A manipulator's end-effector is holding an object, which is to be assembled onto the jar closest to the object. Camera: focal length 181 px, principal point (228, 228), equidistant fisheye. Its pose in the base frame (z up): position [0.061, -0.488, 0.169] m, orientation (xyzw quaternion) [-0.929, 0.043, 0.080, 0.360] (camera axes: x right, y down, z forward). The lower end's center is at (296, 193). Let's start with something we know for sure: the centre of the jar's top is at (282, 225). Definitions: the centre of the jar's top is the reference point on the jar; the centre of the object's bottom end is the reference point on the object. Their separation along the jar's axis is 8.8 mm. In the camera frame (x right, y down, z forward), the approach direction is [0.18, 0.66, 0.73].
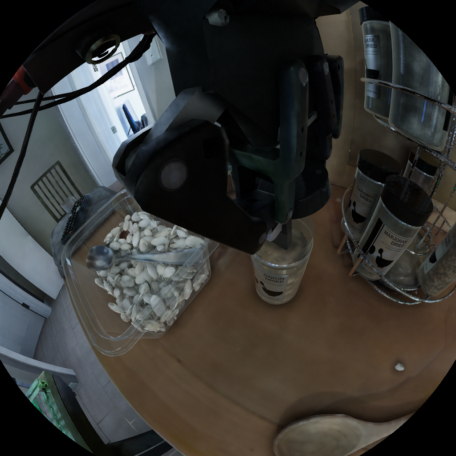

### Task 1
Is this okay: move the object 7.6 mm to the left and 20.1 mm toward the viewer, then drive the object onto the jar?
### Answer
Not yet. Swing the object's tail end 18° to the right, pivoting on its lower end. Then make that move, and slide it straight on.
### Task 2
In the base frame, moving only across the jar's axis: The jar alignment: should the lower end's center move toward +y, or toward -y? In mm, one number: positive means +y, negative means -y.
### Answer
-16.7
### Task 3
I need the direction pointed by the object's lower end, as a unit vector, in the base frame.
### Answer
[0.30, -0.08, -0.95]
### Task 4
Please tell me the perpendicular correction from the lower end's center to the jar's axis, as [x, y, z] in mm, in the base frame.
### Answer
[-13.6, -16.7, 0.0]
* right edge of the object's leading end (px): (331, 188)
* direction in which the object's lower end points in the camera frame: [0.47, 0.64, 0.60]
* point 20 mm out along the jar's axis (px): (283, 199)
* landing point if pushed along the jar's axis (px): (295, 204)
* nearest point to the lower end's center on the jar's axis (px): (282, 214)
